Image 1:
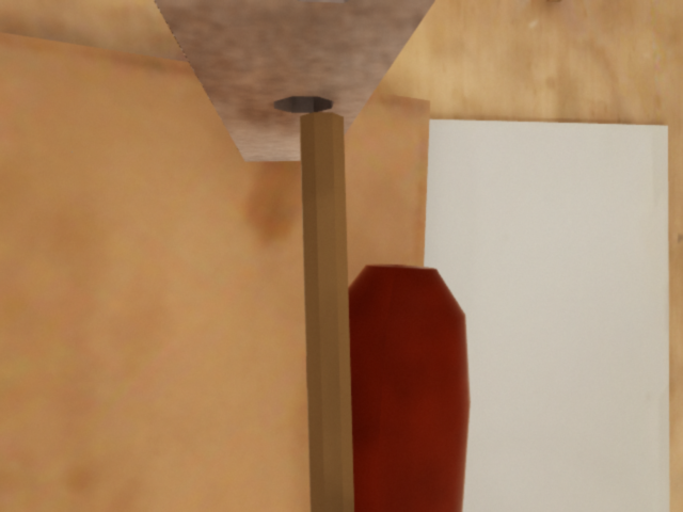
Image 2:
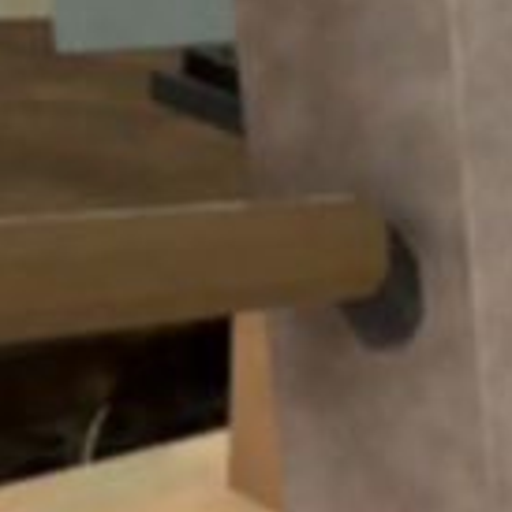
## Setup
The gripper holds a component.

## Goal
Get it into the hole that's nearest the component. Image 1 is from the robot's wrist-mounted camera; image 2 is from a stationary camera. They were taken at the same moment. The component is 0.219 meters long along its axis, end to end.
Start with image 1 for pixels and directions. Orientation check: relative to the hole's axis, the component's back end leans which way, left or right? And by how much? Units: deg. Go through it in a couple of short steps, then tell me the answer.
Leading end at (321, 119)
50 mm back along its center line: (328, 370)
If it were straight, that would be at (330, 365)
The difference has a component of 2.4 px left
At about 4.92 px/mm, that's 2.4 / 4.92 = 0.5 mm
Its back end leans asin(0.5 / 50) = 1° that way, so its leading end points right
Final answer: 1° left
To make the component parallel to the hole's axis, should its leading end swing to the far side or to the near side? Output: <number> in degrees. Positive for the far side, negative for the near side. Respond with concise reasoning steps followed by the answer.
Leading end at (321, 119)
50 mm back along its center line: (328, 370)
If it were straight, that would be at (330, 365)
The difference has a component of 5.4 px to the near side
At about 1.6 px/mm, that's 5.4 / 1.6 = 3.4 mm
Its back end leans asin(3.4 / 50) = 4° that way, so its leading end points to the far side
Final answer: -4
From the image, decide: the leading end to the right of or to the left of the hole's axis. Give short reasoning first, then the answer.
Leading end at (321, 119), hole at (303, 105)
Gap along the axis ≈ 3.9 mm
Pushed straight in, it lands at (320, 99)
Its miss has a component of 17.0 px right
Scale that way ≈ 4.94 px/mm
Offset = 17.0 / 4.94 = 3.4 mm
Final answer: Right
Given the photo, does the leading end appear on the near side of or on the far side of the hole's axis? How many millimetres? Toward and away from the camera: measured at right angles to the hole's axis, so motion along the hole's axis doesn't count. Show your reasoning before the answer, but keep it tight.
Image 1: leading end at (321, 119), hole at (303, 105)
Image 2: leading end at (357, 246), hole at (377, 285)
Let g be the gap along the axis, d the offset away from image 1's camera, and s the offset to the right in image 1
s ≈ 3.4 mm
In image 1 it looks 2.7 mm out along the axis: 0.97 g + 0.26 d = 2.7
In image 2 it looks -3.7 mm across the axis (down is positive): 0.99 d + 0.11 s = -3.7
Solving: g = 3.9 mm, d = -4.1 mm
Final answer: 4.1 mm to the near side
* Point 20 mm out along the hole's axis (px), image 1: (307, 202)
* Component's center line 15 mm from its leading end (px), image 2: (192, 262)
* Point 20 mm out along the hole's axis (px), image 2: (166, 328)
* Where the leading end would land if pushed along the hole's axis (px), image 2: (395, 239)
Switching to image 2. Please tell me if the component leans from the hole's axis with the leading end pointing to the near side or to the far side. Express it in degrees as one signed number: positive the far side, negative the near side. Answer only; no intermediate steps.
0
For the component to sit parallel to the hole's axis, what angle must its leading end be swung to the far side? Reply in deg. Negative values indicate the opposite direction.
0
